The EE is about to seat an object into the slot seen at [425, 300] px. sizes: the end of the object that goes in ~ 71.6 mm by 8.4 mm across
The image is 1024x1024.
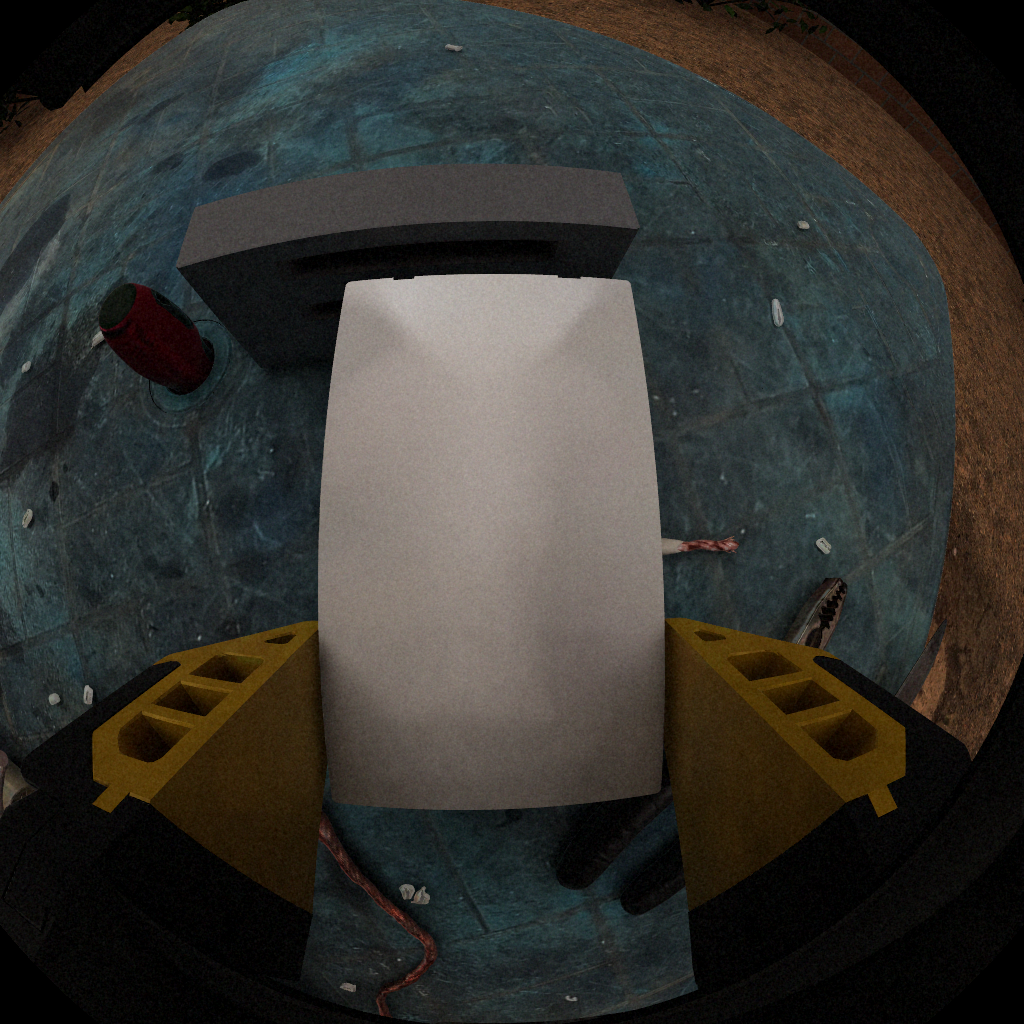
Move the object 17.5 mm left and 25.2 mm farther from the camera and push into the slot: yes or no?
No. Swing the object's rear end 5° right and 3° farther from the camera, pivoting on its leading end. Roll it 5° clockwise, as seen from its rear end. Then make that move, and guide it straight in.
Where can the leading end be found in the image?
(487, 281)
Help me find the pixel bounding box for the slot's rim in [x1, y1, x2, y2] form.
[309, 287, 543, 319]
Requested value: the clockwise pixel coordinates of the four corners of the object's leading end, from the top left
(345, 281), (629, 277), (622, 294), (353, 298)
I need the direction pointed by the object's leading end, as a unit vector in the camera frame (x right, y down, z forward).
[-0.03, -0.99, 0.17]
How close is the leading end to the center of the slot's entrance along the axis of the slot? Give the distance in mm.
12.7 mm
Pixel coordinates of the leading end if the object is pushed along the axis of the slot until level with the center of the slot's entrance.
(483, 244)
